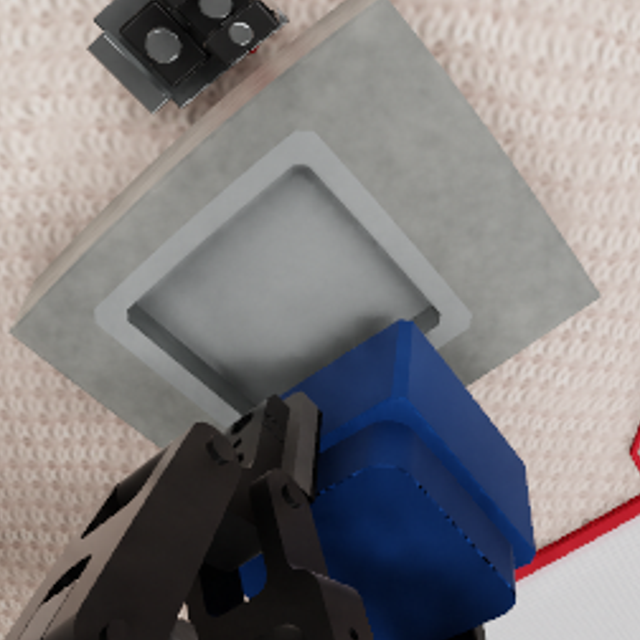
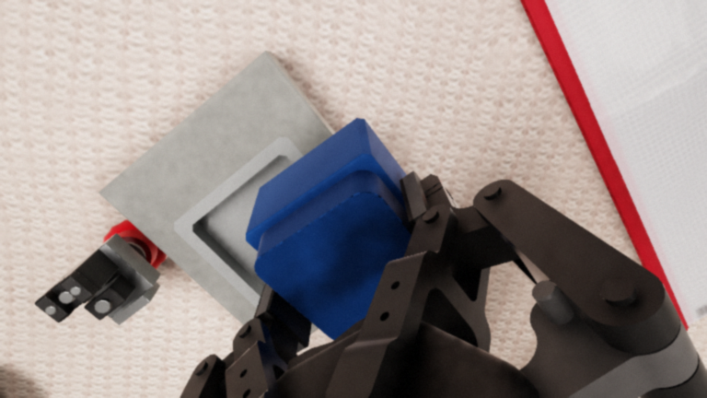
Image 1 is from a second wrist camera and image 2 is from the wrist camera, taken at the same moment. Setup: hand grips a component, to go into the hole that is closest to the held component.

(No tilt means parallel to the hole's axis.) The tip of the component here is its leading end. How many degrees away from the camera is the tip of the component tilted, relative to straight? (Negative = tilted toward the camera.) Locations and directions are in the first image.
5°
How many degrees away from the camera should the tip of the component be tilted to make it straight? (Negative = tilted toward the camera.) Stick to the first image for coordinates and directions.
-5°
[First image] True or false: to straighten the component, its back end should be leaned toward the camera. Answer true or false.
false
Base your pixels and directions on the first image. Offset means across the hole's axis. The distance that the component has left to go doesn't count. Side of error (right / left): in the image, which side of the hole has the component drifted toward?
Right
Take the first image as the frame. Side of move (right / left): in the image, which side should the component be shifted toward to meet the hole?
Left
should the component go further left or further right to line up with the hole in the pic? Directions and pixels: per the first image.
further left
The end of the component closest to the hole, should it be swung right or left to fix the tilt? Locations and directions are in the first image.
It should be swung left.
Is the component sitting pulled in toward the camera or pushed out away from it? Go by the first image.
Pushed out away from the camera, 37.0 mm.
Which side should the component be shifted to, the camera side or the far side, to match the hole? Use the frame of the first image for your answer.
The camera side, 37.0 mm.
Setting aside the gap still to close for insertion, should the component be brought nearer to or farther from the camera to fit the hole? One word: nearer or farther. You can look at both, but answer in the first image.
nearer
